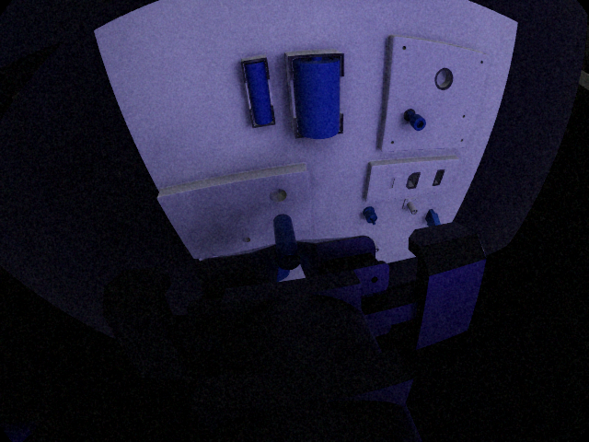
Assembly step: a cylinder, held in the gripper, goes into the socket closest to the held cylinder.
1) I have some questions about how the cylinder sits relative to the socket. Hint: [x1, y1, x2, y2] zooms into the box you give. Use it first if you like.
[190, 160, 340, 310]
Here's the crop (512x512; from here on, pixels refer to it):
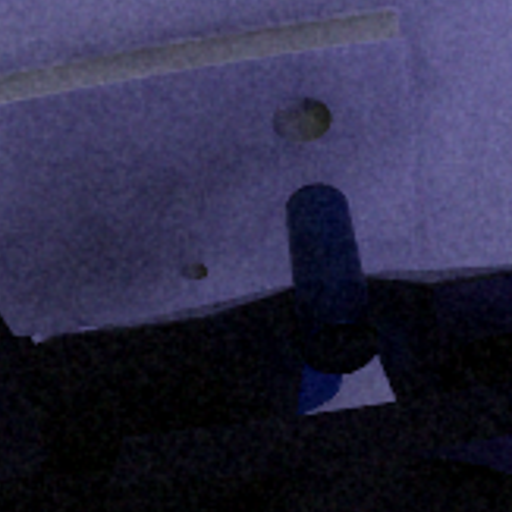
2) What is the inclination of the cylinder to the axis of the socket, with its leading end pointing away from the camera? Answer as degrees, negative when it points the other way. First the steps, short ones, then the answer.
Leading end at [316, 208]
30 mm back along its center line: [329, 287]
If it were straight, that would be at [330, 305]
The difference has a component of 15.2 px closer to the camera
At about 2.67 px/mm, that's 15.2 / 2.67 = 5.7 mm
Its back end leans asin(5.7 / 30) = 11° that way, so its leading end points farther from the camera
=> 11
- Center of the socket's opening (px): [301, 121]
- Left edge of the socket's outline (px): [272, 125]
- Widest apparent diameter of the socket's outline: 60 px
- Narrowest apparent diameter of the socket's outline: 44 px
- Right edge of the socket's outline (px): [331, 117]
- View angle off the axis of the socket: 41 degrees
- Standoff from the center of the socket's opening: 36.3 mm
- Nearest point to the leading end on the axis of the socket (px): [314, 215]
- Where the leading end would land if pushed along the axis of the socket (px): [303, 114]
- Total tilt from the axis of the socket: 11 degrees
